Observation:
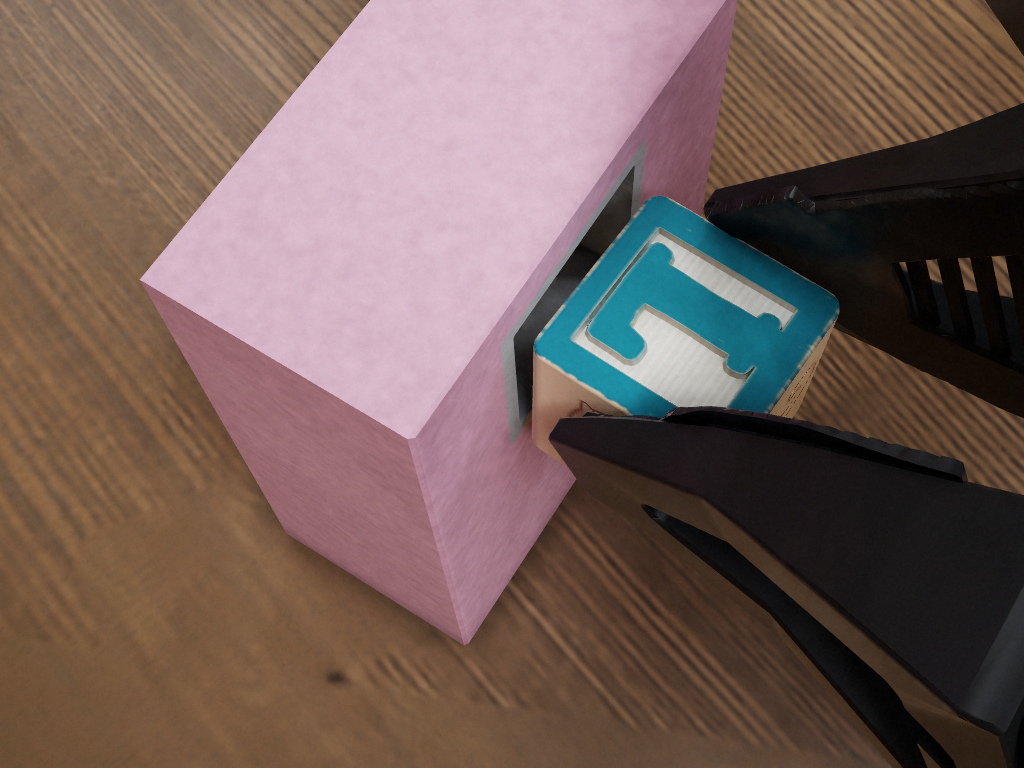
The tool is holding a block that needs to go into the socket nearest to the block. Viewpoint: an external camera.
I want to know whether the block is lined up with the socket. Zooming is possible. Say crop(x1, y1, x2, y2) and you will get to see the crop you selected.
crop(370, 140, 820, 590)
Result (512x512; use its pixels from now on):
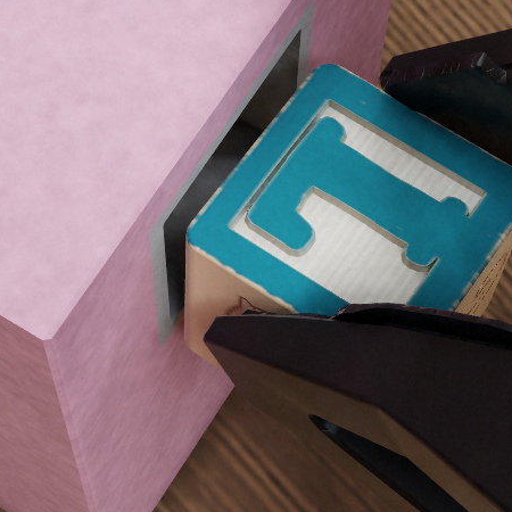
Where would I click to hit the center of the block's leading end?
(246, 203)
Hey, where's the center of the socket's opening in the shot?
(233, 182)
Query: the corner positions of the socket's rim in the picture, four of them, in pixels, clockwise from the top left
(301, 27), (291, 147), (170, 325), (162, 224)
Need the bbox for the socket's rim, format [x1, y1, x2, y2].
[162, 27, 301, 325]
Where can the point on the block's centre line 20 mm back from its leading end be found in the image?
(382, 287)
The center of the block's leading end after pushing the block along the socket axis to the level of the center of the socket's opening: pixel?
(222, 190)
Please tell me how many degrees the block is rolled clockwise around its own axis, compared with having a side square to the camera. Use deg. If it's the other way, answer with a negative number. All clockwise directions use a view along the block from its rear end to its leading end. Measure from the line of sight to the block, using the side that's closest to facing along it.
25
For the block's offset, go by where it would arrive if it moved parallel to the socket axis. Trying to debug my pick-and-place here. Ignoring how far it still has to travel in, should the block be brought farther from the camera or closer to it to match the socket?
Farther
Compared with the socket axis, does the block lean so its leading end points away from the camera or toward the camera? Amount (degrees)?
Away, 1°
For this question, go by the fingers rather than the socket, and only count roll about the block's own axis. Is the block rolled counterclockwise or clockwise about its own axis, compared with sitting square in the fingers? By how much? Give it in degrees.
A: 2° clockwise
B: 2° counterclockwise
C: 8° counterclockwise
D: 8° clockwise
A
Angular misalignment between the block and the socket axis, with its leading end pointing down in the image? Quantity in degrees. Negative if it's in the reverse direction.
-3
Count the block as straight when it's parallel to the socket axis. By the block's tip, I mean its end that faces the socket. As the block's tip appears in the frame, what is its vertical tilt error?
Tip tilted up
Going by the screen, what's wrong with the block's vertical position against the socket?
It's low
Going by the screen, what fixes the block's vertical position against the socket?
Bring it higher
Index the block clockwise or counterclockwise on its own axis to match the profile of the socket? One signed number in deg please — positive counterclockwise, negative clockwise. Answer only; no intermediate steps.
2
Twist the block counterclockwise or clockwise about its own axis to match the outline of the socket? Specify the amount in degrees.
Counterclockwise, 2°
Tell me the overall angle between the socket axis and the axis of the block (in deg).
3°
